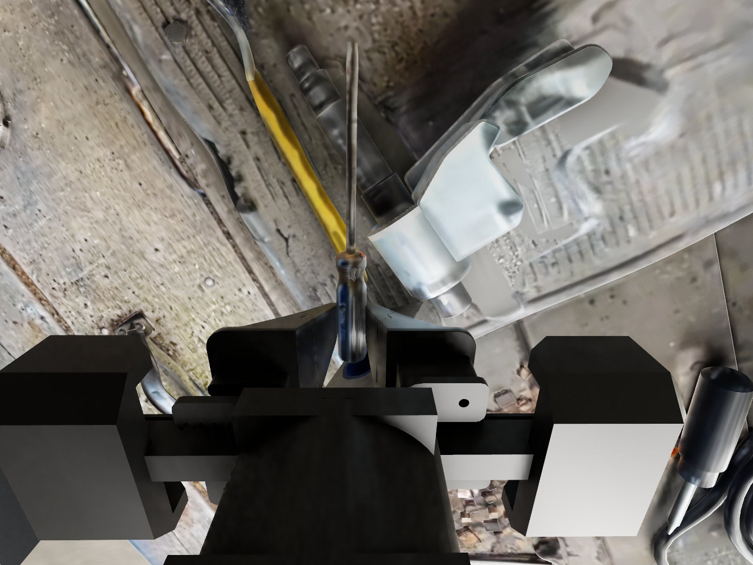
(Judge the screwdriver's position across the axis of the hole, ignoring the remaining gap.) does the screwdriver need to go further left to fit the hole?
no
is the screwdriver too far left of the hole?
yes
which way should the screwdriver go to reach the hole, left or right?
right
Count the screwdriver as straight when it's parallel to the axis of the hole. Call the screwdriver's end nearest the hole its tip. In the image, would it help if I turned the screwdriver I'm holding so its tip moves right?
Yes
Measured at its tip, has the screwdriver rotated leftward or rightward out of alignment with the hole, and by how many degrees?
Leftward, 25°
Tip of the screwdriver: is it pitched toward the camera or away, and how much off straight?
Away, 11°
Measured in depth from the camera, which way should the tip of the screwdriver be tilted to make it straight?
Toward the camera
